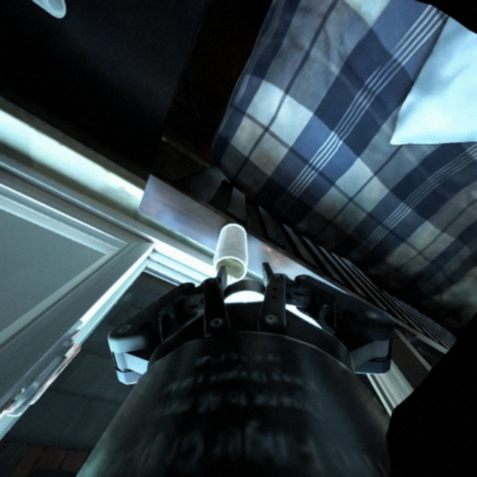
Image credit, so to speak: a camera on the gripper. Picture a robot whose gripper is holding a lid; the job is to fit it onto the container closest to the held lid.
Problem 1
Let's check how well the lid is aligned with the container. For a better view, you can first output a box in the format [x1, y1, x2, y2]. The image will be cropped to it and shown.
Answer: [200, 230, 300, 330]
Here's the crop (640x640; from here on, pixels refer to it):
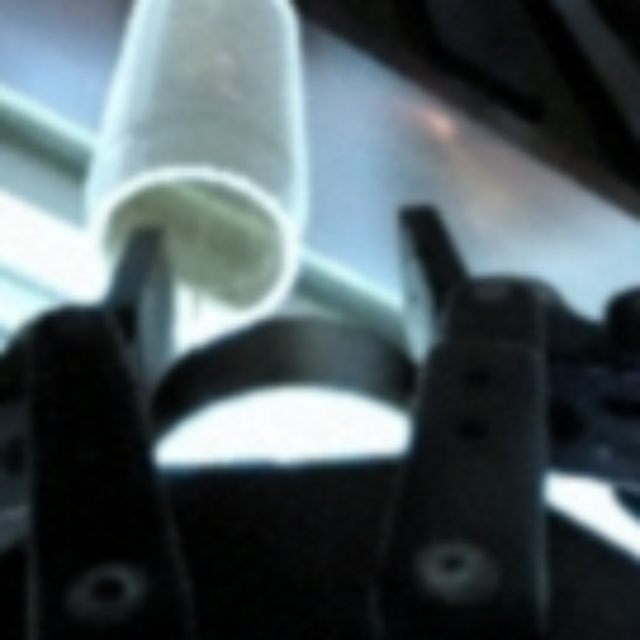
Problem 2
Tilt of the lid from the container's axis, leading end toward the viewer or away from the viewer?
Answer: away
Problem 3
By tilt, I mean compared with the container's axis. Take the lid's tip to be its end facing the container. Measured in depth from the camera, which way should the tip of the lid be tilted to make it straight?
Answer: Toward the camera
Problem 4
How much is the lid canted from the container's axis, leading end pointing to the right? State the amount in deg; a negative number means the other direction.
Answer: 0
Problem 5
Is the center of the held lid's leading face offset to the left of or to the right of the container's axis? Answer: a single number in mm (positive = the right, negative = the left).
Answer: 17
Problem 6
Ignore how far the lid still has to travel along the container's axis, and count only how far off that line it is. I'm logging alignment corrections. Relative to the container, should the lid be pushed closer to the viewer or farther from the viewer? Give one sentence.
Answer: It should be pushed closer to the viewer.
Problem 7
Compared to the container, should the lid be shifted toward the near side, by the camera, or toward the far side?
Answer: Toward the near side, 3 mm.
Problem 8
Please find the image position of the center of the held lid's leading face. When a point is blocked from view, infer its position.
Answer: (294, 429)
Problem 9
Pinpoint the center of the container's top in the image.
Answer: (192, 254)
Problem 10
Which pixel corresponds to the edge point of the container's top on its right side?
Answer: (300, 257)
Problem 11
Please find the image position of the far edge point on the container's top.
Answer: (192, 334)
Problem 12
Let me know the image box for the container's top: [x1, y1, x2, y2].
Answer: [85, 168, 297, 332]
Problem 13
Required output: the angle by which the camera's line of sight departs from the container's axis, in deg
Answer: 41
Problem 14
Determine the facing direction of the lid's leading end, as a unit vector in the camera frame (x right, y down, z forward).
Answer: [0.01, -0.44, 0.90]
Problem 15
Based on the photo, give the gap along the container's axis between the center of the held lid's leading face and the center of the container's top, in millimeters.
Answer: 35
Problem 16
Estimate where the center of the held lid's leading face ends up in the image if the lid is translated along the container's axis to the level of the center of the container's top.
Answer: (288, 268)
